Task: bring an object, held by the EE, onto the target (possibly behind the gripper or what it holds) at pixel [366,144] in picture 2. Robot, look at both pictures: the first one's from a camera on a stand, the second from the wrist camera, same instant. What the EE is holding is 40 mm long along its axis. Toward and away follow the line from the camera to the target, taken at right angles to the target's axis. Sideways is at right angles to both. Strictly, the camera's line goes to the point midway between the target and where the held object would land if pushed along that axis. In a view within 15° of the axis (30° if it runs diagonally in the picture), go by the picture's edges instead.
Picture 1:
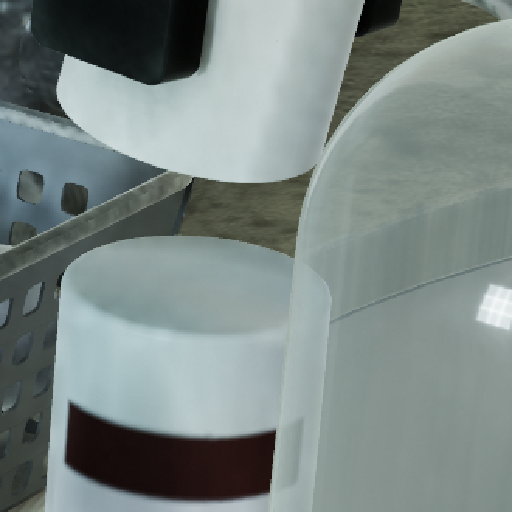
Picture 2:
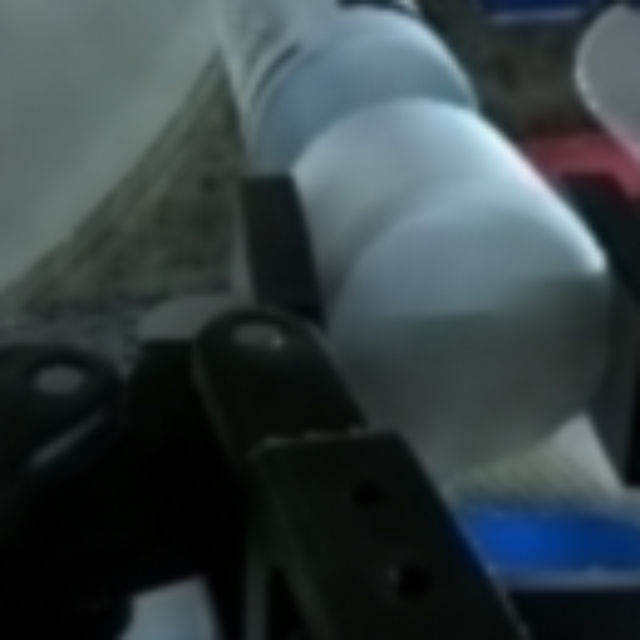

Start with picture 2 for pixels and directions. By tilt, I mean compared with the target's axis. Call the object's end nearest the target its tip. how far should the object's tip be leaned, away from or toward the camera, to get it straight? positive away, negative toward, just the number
-10°
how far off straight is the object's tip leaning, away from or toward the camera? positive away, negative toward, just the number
+10°
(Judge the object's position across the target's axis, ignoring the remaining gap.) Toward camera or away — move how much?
2.8 mm toward the camera.
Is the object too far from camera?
Yes
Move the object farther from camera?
No
